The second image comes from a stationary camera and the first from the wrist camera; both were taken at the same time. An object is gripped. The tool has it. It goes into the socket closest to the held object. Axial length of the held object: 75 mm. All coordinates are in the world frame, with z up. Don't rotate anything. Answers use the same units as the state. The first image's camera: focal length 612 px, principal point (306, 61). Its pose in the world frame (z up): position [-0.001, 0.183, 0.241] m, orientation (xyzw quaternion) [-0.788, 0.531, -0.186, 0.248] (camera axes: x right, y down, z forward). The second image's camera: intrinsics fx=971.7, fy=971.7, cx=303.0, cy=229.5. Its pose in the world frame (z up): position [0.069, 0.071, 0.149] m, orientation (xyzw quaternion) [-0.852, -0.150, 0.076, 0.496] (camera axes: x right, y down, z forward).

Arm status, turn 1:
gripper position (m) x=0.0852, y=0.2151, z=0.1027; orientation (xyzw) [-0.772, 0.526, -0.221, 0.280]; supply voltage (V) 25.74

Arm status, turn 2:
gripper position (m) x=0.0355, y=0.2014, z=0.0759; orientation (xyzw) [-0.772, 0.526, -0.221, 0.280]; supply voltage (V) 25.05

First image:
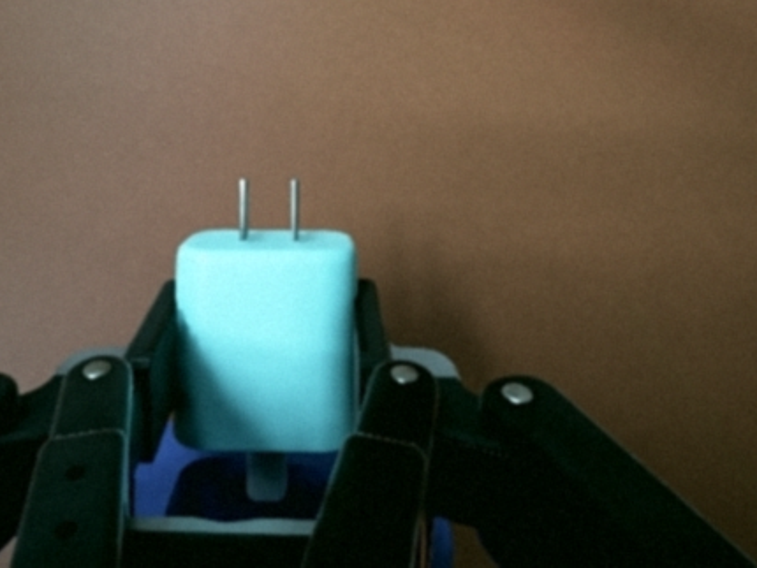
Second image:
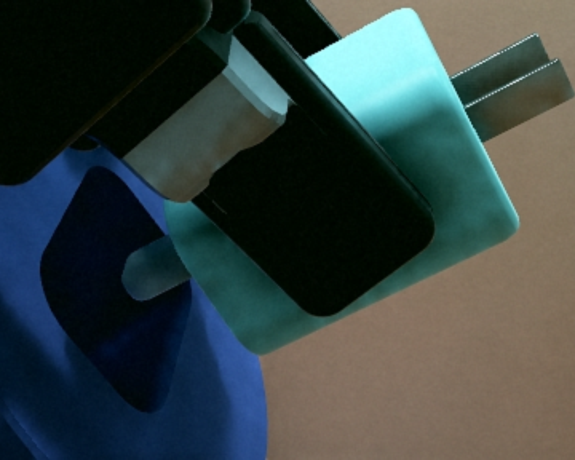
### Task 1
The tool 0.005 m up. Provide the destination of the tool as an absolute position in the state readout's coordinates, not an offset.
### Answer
x=0.0355, y=0.2014, z=0.0809
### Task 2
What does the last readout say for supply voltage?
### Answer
25.05 V
